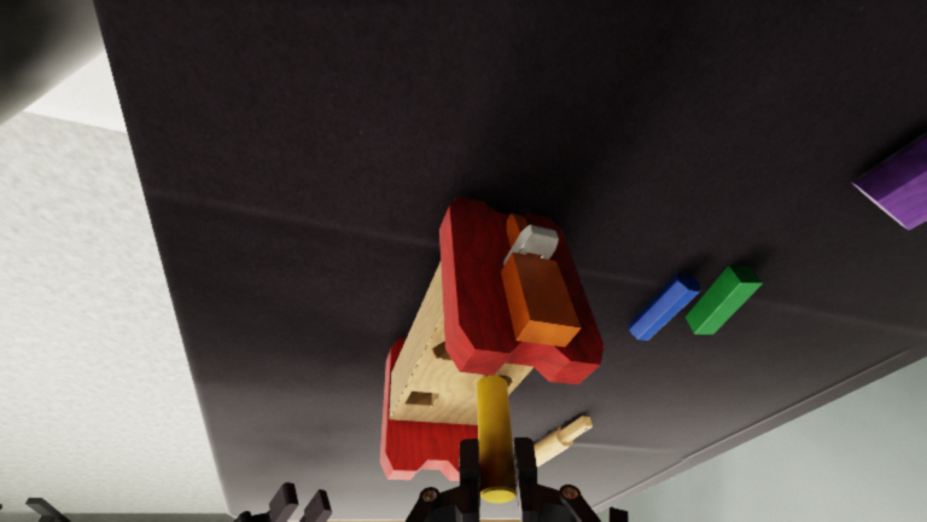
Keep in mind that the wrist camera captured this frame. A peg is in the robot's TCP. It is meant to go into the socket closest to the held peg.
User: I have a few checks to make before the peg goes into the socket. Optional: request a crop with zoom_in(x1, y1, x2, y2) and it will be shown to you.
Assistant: zoom_in(430, 340, 610, 520)
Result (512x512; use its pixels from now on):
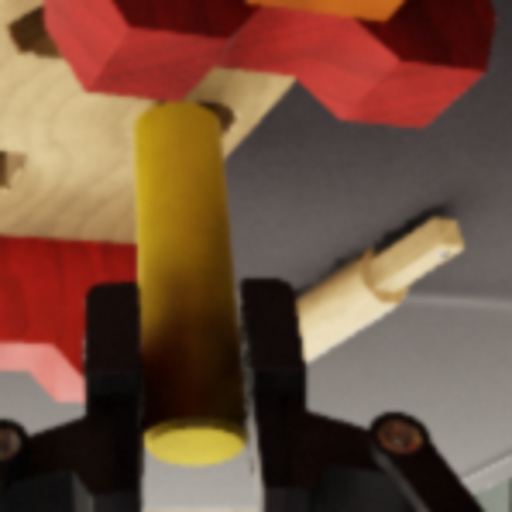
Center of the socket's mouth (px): (193, 123)
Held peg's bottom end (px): (177, 123)
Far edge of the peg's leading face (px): (180, 147)
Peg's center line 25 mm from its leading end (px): (184, 255)
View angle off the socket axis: 64 degrees
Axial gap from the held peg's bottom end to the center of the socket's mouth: 1.5 mm
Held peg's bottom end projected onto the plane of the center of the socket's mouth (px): (176, 115)

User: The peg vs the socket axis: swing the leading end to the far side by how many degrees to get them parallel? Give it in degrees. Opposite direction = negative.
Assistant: -7

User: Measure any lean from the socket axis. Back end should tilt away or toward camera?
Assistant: away

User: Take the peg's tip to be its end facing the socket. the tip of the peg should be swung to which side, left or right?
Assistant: left

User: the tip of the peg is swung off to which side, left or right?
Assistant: right

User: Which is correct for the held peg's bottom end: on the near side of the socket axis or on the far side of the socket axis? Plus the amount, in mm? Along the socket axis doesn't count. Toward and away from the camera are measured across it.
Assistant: 4.2 mm to the near side

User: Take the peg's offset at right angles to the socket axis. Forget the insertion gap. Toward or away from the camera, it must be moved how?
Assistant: Away from the camera
